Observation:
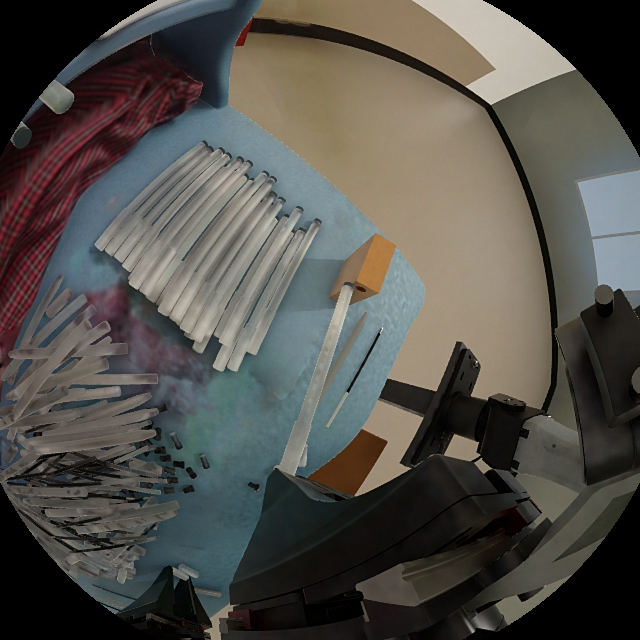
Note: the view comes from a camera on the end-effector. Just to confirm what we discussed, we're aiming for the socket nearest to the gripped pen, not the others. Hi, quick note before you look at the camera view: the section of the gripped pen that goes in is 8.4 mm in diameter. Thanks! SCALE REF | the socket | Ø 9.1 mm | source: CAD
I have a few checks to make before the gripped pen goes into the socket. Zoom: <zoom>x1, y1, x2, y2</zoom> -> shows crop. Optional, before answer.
<zoom>290, 240, 390, 340</zoom>
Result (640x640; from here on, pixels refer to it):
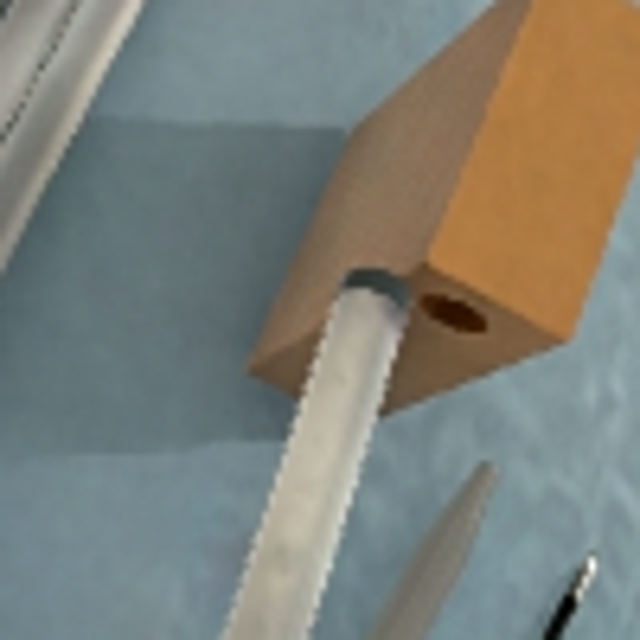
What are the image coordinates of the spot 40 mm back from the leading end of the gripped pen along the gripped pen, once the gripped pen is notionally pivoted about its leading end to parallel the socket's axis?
[245, 594]
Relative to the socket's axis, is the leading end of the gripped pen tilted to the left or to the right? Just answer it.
Left
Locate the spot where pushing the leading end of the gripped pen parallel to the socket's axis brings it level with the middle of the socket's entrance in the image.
[386, 265]
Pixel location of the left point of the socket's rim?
[418, 299]
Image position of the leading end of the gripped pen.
[378, 284]
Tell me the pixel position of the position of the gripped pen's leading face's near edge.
[384, 264]
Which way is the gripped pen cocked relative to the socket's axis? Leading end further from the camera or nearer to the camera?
Further
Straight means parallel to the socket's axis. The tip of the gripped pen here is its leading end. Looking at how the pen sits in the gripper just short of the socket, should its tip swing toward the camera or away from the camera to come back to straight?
Its tip should swing 13° toward the camera.
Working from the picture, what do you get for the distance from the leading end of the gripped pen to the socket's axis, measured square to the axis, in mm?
11 mm
